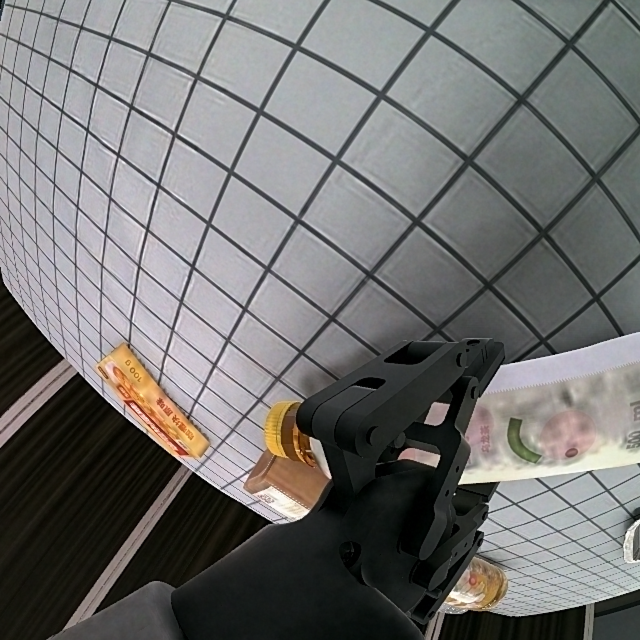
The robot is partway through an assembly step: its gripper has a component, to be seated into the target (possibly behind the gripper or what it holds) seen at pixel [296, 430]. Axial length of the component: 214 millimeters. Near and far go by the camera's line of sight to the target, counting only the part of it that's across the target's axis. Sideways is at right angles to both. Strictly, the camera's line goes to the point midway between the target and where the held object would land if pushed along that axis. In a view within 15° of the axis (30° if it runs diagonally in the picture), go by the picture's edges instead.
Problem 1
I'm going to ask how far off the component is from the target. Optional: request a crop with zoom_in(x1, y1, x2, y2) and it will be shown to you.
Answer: zoom_in(220, 380, 320, 480)
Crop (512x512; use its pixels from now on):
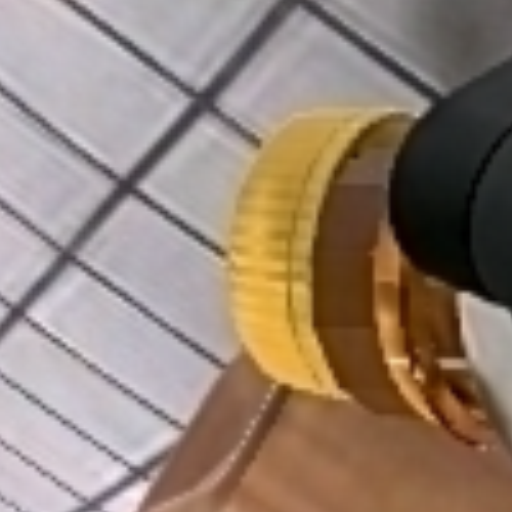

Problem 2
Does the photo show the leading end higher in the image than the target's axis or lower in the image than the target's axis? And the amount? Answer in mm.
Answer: lower, 3 mm

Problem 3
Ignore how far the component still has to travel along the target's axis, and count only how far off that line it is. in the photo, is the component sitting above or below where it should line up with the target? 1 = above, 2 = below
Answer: 2

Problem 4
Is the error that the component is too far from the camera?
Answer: No

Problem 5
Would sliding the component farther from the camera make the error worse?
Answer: No
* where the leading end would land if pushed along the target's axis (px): (345, 274)

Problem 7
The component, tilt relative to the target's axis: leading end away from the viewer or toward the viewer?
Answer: away
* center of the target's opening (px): (392, 257)
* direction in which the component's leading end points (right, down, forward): [-0.86, 0.17, 0.48]
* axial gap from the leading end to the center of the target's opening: 7 mm
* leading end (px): (391, 280)

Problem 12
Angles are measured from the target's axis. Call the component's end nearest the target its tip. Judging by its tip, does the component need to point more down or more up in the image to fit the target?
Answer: up

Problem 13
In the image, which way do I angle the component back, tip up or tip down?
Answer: Tip up
